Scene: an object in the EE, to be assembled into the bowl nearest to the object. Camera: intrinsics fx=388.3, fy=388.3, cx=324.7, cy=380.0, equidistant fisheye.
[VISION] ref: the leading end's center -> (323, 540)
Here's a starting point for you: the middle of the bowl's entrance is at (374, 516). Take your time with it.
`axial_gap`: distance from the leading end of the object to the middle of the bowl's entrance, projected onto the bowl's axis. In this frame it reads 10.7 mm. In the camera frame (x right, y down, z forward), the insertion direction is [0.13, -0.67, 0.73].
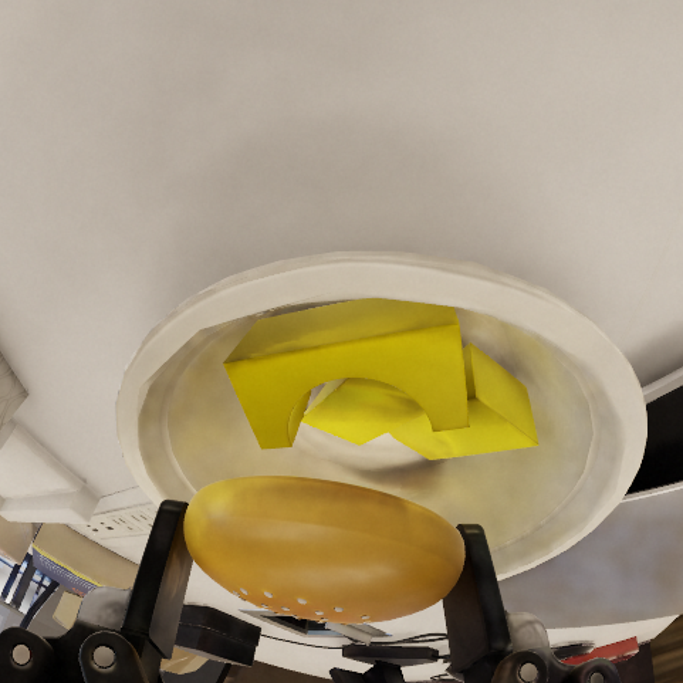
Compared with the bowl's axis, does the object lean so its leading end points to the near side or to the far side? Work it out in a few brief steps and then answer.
If it were straight, the object would be seen about 66° from end-on
It's seen about 71° from end-on
Its rear end leans 71 - 66 = 5° to the far side, so its leading end points to the near side
So: near side
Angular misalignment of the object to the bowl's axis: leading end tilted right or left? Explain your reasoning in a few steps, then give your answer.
Leading end at (323, 540)
20 mm back along its center line: (311, 612)
If it were straight, that would be at (313, 611)
The difference has a component of 2.4 px left
At about 4.08 px/mm, that's 2.4 / 4.08 = 0.6 mm
Its rear end leans asin(0.6 / 20) = 2° that way, so its leading end points right
So: right
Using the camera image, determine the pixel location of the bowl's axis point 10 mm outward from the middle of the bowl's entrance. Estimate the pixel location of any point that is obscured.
(372, 547)
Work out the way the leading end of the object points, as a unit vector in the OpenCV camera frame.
[0.16, -0.72, 0.68]
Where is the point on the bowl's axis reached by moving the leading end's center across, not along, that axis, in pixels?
(372, 549)
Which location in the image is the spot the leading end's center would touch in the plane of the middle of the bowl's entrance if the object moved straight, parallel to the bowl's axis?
(328, 506)
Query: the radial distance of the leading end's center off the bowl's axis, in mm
13.6 mm
